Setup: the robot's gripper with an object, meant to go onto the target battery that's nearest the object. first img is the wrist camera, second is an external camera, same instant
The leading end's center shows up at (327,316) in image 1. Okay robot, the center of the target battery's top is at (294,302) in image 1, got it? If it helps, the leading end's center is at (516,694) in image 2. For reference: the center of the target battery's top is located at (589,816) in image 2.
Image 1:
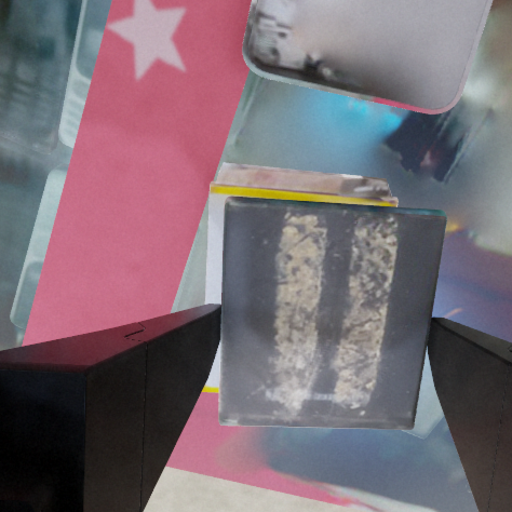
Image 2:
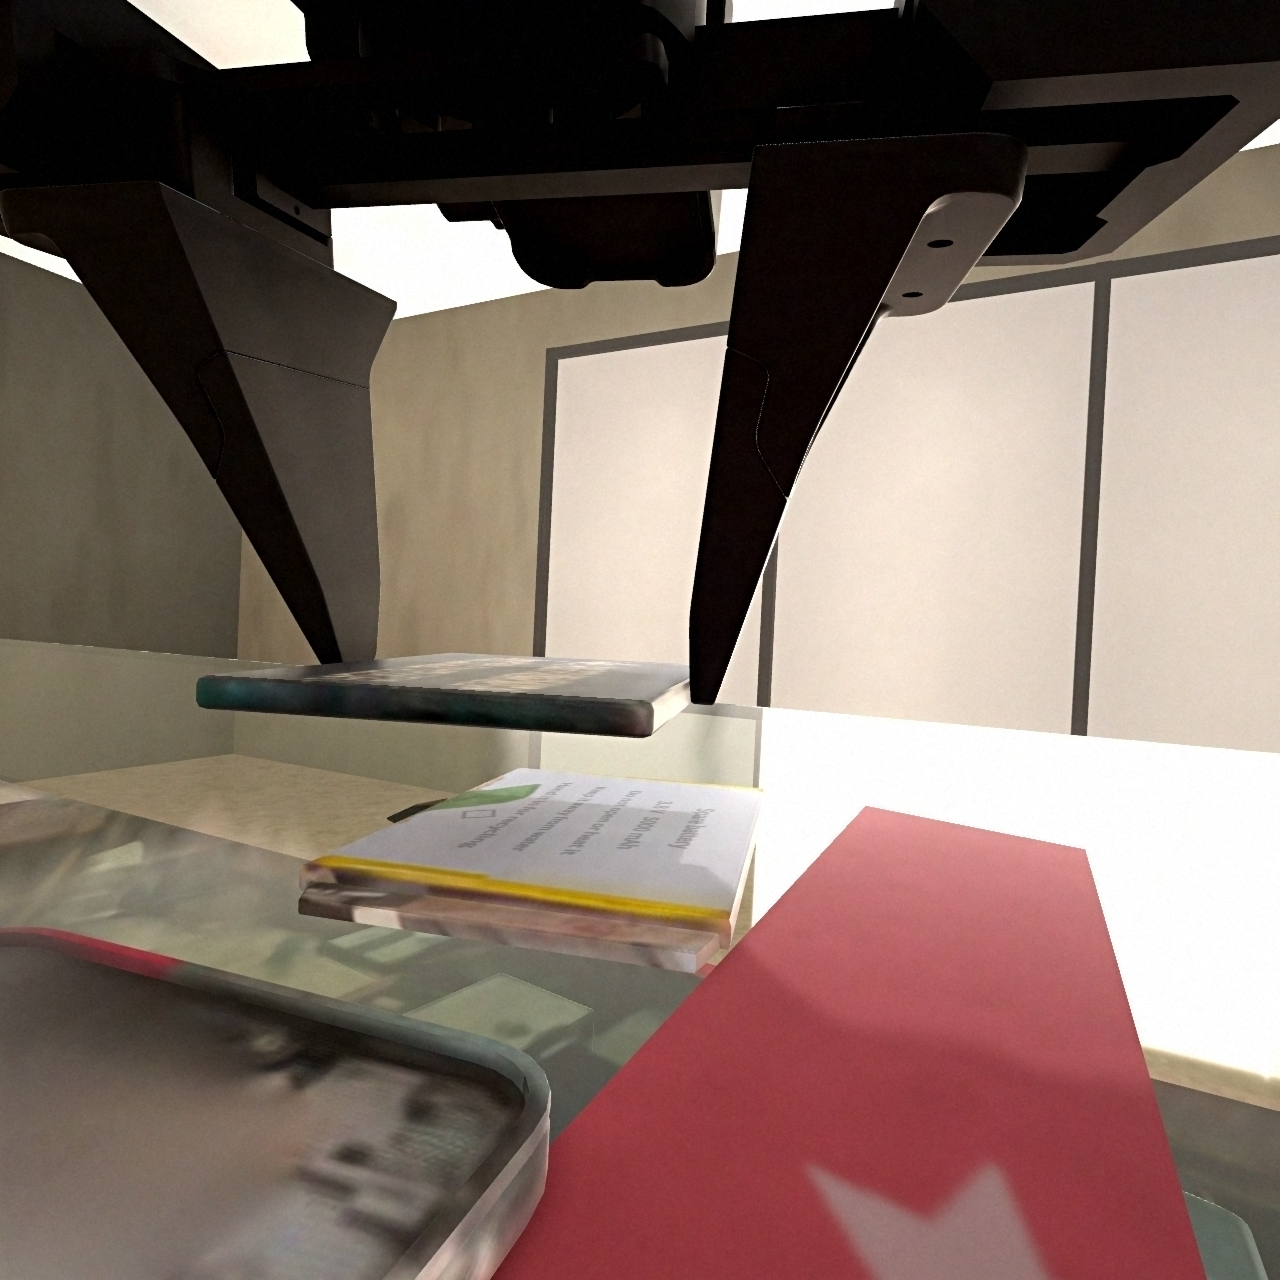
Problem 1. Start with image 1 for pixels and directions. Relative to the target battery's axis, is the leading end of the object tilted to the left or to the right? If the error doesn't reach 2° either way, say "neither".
neither

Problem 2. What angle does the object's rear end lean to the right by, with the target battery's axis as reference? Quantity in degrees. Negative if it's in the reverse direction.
0

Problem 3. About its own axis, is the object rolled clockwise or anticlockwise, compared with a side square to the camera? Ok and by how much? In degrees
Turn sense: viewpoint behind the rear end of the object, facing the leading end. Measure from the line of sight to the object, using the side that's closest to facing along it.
4° clockwise

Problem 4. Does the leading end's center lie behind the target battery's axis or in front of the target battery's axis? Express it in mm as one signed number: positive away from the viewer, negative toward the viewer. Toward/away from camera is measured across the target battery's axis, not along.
-12.9

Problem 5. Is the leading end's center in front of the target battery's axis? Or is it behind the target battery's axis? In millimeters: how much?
12.9 mm in front

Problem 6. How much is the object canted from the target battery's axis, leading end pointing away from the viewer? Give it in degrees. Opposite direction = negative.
+1
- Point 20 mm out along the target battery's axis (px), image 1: (289,344)
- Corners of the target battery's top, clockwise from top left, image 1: (206,184), (399,200), (368,401), (199,393)
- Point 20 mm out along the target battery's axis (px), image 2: (594,708)
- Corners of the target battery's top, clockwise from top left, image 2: (295,864), (517,765), (768,787), (737,919)
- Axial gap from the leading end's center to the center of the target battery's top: 22.8 mm
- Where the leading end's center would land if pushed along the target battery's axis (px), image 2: (510,828)
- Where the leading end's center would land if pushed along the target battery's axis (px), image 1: (328,271)
